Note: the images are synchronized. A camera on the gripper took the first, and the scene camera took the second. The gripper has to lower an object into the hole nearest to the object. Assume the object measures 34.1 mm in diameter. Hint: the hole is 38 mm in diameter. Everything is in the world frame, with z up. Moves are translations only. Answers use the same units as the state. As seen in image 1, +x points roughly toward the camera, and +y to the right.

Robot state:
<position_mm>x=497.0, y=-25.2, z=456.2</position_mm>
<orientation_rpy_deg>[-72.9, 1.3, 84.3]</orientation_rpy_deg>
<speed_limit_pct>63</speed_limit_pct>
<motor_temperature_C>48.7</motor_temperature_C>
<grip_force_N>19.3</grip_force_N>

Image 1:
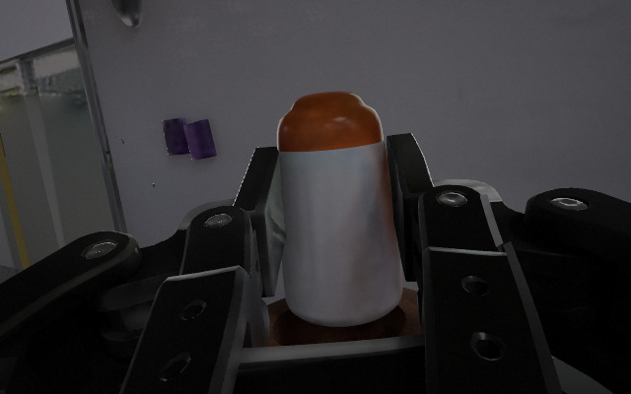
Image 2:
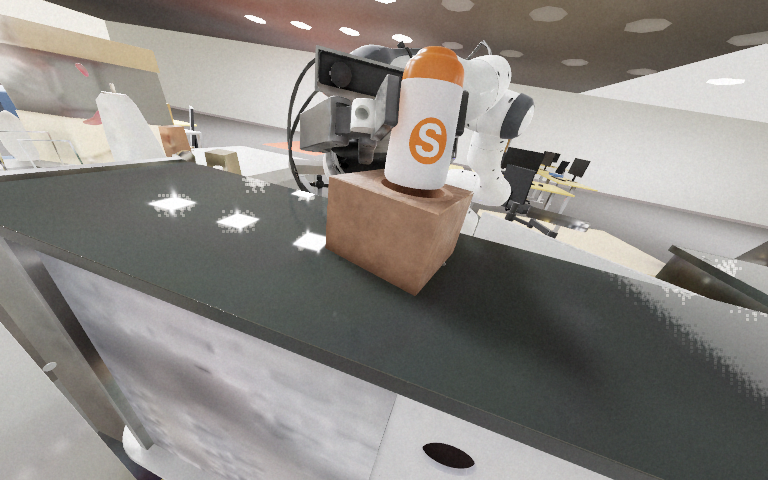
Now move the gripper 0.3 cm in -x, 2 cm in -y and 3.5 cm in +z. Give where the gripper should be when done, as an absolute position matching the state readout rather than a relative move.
x=494.0, y=-45.2, z=491.2

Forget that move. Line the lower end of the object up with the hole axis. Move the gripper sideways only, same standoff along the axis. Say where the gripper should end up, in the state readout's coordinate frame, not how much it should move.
x=501.4, y=-27.8, z=456.2
